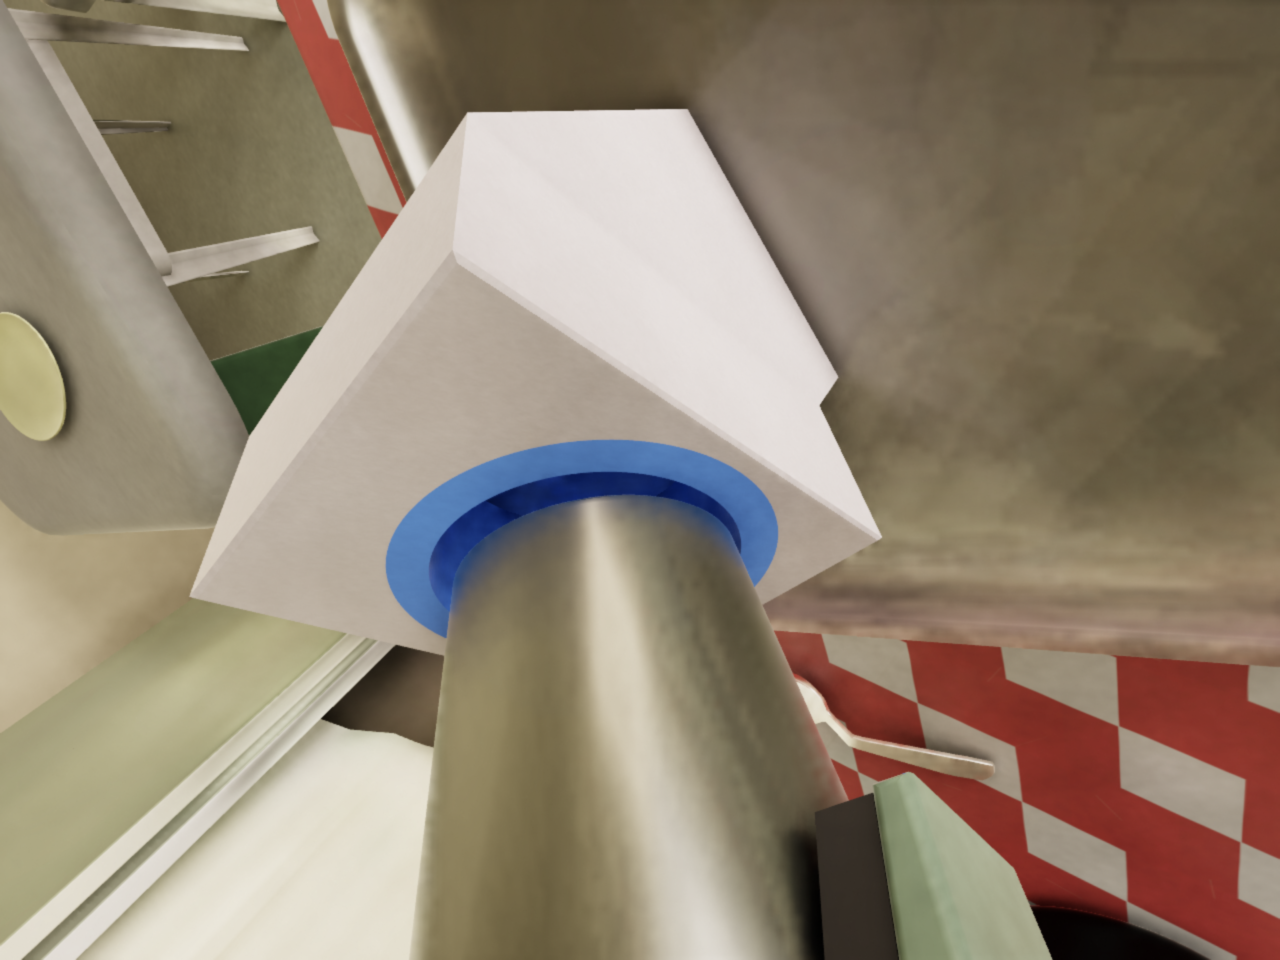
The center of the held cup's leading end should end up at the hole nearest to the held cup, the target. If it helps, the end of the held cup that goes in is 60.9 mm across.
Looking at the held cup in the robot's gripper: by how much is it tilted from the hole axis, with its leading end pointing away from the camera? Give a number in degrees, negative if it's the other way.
-2
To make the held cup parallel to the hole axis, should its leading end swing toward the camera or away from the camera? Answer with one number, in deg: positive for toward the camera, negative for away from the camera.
-2
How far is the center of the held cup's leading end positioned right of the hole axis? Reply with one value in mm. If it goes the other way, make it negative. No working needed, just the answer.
1.5
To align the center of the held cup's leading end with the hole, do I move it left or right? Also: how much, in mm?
1.5 mm left
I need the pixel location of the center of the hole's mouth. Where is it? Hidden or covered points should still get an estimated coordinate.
[590, 573]
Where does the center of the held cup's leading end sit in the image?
[598, 578]
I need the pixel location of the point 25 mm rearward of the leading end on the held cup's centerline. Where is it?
[618, 707]
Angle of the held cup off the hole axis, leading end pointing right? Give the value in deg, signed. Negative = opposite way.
-2
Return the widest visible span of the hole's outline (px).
313
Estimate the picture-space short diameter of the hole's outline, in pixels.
170
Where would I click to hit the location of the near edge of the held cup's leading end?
[590, 495]
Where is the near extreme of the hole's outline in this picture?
[578, 473]
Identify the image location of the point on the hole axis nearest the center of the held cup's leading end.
[592, 591]
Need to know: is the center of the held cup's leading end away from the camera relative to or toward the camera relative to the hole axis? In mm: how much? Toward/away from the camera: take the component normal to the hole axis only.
4.7 mm toward
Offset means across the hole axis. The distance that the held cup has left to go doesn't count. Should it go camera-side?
No.
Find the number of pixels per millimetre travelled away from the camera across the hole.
2.6
